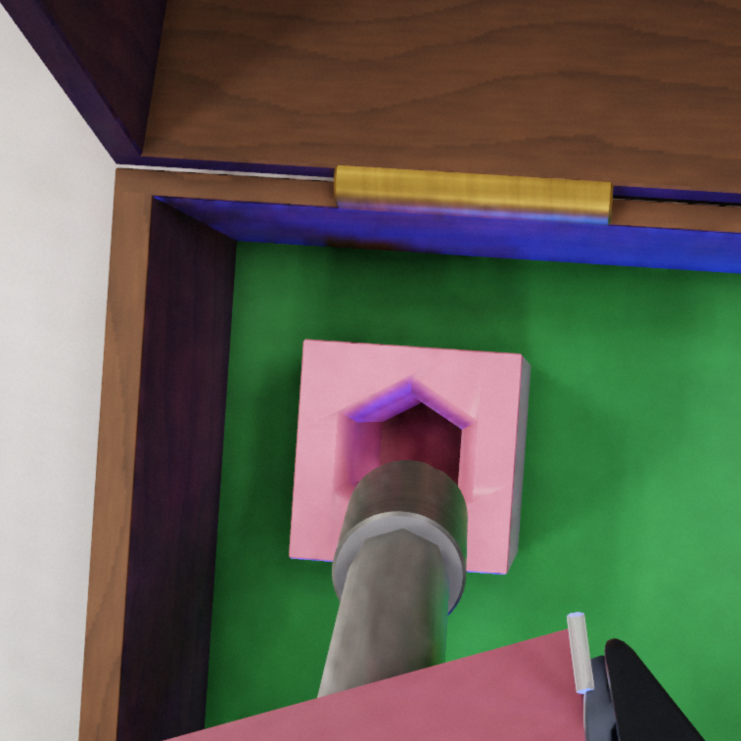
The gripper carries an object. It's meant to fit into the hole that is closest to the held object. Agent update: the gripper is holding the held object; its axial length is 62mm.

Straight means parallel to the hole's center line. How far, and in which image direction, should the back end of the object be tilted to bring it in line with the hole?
4.1° to the left

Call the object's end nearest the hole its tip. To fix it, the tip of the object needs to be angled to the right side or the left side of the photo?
It needs to be angled to the right side.

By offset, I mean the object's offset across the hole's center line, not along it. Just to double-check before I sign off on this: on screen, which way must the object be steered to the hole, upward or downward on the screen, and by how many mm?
Upward, 5 mm

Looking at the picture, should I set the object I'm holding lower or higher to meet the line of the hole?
higher

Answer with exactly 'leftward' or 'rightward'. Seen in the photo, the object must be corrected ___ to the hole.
leftward

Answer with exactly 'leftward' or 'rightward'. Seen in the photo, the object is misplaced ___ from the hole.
rightward

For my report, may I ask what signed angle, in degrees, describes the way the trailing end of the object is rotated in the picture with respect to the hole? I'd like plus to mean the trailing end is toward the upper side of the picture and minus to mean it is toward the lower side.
-17.0°

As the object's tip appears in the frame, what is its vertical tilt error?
Tip tilted up

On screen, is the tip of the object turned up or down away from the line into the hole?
up
